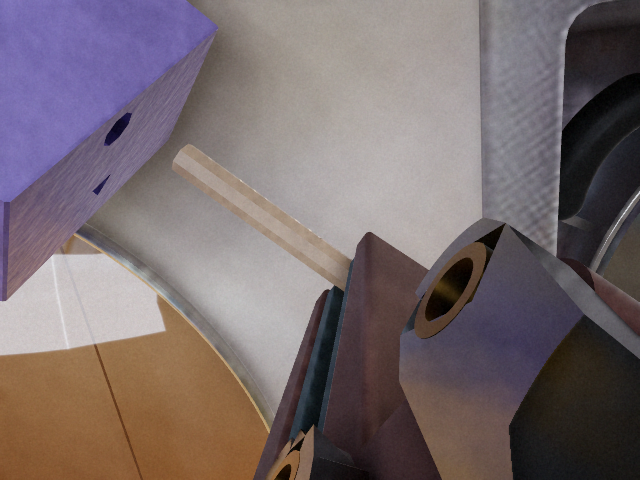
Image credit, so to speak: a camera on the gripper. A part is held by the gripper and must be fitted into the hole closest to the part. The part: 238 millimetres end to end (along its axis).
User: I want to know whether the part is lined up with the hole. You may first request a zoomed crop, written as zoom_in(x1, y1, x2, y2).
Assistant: zoom_in(70, 30, 330, 290)
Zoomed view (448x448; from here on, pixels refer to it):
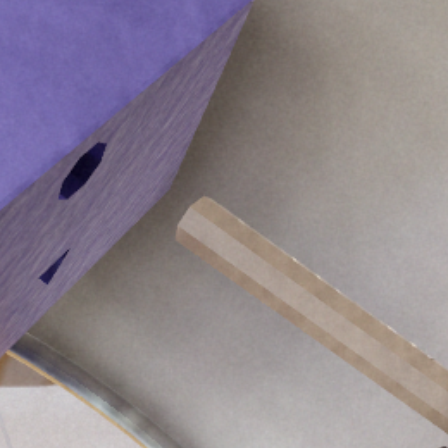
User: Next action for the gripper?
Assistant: Tilt the part's back end 13.1 degrees away from the viewer, pivoting on its leading end. Move the part 3.2 mm toward the bottom of the picture and 2.6 mm away from the viewer. Then push it straight in.
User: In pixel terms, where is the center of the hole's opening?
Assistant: (82, 171)
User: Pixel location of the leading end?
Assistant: (193, 219)
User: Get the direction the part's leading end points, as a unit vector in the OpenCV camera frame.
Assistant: [-0.81, -0.58, 0.04]
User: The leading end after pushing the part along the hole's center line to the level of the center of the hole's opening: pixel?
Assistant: (94, 146)
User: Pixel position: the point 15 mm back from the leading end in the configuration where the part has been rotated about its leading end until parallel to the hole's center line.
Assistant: (295, 294)
